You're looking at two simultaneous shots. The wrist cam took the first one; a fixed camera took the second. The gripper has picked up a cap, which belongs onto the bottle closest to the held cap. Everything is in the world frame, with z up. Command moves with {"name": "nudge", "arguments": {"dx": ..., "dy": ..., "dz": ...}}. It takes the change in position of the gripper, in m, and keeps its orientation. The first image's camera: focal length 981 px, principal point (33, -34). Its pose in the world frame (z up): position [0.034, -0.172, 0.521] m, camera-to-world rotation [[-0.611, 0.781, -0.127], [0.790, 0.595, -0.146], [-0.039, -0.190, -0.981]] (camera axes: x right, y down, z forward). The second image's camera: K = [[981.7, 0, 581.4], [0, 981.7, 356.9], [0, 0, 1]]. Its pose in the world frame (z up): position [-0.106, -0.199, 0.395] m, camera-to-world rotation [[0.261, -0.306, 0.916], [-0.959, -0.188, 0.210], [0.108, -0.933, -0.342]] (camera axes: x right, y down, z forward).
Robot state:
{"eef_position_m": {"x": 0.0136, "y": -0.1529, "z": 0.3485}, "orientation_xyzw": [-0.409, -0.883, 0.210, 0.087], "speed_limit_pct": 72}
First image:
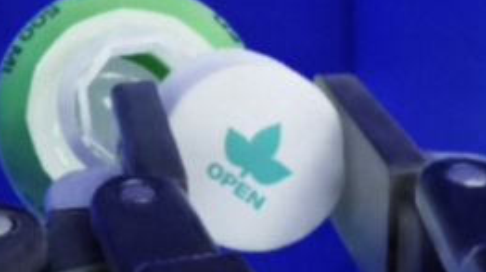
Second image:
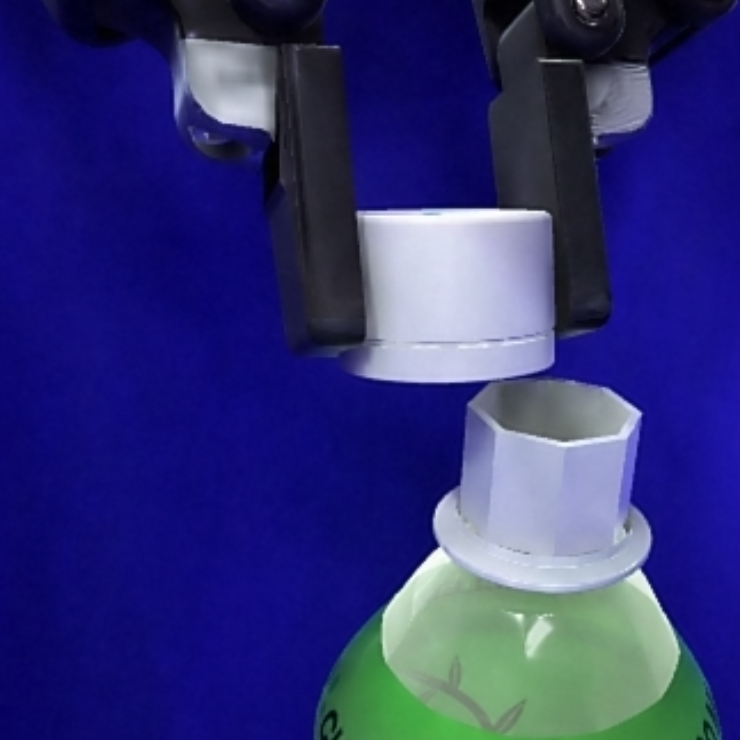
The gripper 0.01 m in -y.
{"name": "nudge", "arguments": {"dx": 0.0000, "dy": -0.0100, "dz": 0.0000}}
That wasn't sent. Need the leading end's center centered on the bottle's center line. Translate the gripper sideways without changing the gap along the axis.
{"name": "nudge", "arguments": {"dx": 0.0040, "dy": -0.0151, "dz": 0.0000}}
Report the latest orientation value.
[-0.409, -0.883, 0.210, 0.087]
